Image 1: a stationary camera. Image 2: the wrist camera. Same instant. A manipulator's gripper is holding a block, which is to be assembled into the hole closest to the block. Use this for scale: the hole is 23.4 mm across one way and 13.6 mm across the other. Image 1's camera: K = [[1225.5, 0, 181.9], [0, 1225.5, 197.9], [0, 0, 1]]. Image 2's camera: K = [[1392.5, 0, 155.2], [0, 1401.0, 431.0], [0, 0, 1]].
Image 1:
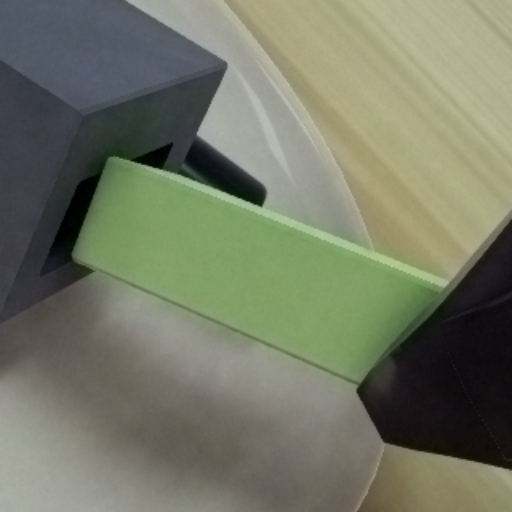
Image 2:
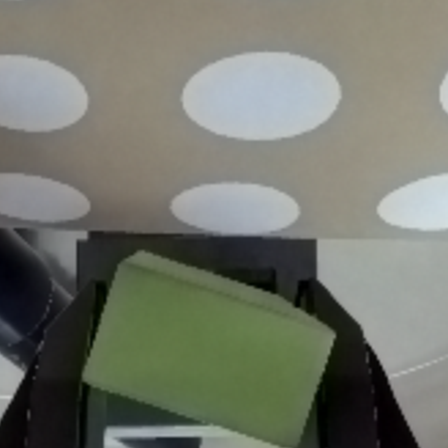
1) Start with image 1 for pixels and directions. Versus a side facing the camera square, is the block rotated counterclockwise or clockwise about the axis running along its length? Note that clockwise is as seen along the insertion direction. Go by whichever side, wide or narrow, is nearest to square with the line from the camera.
counterclockwise

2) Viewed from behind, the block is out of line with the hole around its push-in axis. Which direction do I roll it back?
Counterclockwise

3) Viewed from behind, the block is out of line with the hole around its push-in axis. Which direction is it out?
Clockwise

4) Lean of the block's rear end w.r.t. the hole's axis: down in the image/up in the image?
up

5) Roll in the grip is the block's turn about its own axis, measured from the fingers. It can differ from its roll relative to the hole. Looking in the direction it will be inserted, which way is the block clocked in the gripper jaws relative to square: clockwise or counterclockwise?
Clockwise

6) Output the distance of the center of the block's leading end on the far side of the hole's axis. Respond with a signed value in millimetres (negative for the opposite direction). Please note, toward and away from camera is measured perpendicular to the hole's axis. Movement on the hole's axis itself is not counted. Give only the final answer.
0.2

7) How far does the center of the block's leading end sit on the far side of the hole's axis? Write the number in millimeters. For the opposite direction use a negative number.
0.2

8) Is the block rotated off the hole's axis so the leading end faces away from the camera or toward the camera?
away

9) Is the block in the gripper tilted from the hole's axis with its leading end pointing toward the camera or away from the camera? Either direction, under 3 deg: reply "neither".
away
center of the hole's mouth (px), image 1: [109, 206]
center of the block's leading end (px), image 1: [126, 213]
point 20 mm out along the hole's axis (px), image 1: [244, 297]
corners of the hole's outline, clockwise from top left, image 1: [79, 182], [174, 141], [134, 227], [37, 279]
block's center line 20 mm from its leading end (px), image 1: [273, 274]
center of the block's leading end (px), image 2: [197, 313]
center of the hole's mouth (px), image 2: [200, 313]
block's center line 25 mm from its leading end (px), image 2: [200, 324]
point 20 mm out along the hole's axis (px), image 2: [201, 291]
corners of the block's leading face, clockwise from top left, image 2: [139, 249], [282, 296], [255, 377], [113, 330]
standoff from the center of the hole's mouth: 2.2 mm
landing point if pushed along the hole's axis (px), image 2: [197, 315]
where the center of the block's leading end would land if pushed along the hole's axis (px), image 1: [112, 204]
